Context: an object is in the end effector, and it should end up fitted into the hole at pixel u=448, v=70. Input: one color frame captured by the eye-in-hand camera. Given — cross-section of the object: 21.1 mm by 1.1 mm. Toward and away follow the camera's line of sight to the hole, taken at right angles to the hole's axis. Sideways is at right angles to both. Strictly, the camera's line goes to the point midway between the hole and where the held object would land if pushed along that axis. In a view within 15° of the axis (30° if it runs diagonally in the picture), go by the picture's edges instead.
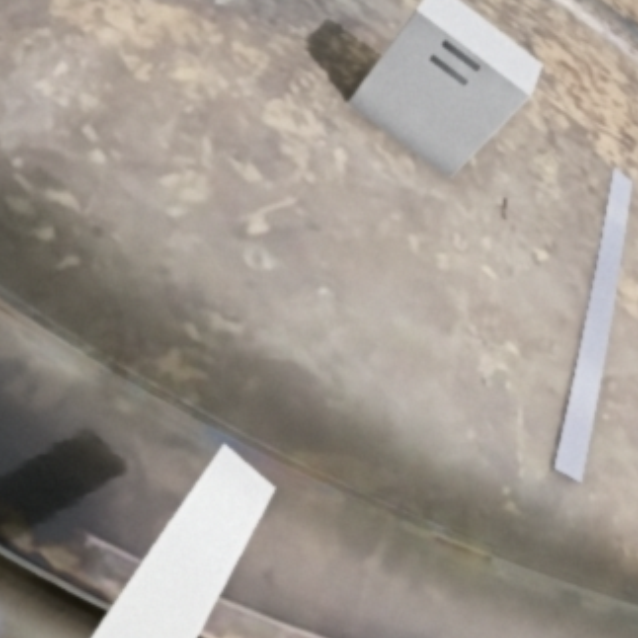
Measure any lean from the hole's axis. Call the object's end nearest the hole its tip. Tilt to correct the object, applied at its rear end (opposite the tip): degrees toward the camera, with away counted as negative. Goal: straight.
-30°

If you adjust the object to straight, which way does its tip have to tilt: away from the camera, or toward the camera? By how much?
Toward the camera, 30 degrees

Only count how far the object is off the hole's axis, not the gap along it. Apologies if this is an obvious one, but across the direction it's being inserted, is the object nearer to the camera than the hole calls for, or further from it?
nearer

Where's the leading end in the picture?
(249, 466)

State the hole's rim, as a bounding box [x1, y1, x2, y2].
[428, 54, 468, 85]

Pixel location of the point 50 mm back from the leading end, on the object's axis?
(188, 569)

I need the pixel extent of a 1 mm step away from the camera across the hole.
1.5

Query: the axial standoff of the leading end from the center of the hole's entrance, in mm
250 mm

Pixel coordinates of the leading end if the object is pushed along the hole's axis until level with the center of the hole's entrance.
(467, 57)

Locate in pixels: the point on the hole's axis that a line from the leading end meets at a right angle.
(226, 470)
